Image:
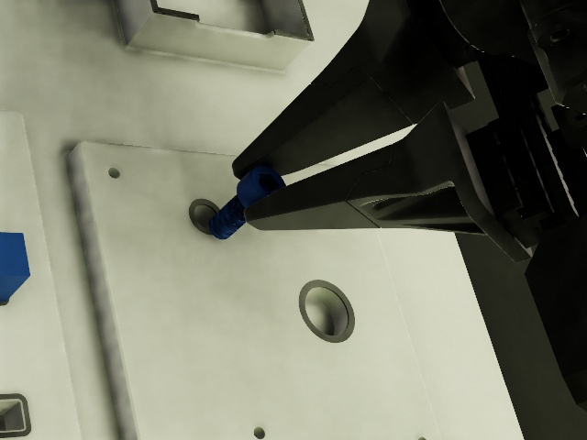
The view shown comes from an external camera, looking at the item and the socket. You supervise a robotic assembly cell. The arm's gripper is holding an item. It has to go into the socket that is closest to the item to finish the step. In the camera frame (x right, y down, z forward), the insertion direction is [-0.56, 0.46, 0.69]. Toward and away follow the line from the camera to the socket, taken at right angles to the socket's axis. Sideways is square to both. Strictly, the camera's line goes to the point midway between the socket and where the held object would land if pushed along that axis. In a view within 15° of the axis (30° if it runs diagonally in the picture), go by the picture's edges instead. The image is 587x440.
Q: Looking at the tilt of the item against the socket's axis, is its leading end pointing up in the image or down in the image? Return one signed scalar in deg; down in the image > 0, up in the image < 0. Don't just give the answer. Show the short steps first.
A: Leading end at (218, 228)
20 mm back along its center line: (253, 197)
If it were straight, that would be at (253, 198)
The difference has a component of 0.7 px up in the image
At about 3.38 px/mm, that's 0.7 / 3.38 = 0.2 mm
Its back end leans asin(0.2 / 20) = 1° that way, so its leading end points down in the image
Final answer: 1

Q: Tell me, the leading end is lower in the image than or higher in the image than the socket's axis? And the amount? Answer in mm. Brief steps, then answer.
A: Leading end at (218, 228), socket at (206, 216)
Gap along the axis ≈ 1.3 mm
Pushed straight in, it lands at (216, 230)
Its miss has a component of 17.2 px down in the image
Scale that way ≈ 3.24 px/mm
Offset = 17.2 / 3.24 = 5.3 mm
Final answer: 5.3 mm lower

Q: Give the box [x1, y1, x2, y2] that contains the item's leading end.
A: [207, 217, 230, 240]

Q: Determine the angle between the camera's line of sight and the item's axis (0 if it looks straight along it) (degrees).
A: 44

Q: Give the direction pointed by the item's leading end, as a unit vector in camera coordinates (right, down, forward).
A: [-0.56, 0.47, 0.68]
